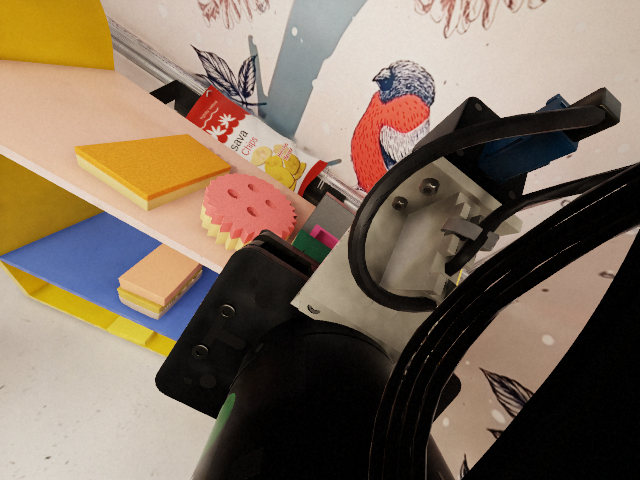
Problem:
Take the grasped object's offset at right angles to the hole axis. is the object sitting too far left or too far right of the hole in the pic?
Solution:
too far left

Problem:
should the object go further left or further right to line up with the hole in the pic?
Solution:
further right

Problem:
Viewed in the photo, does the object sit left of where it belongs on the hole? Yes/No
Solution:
Yes
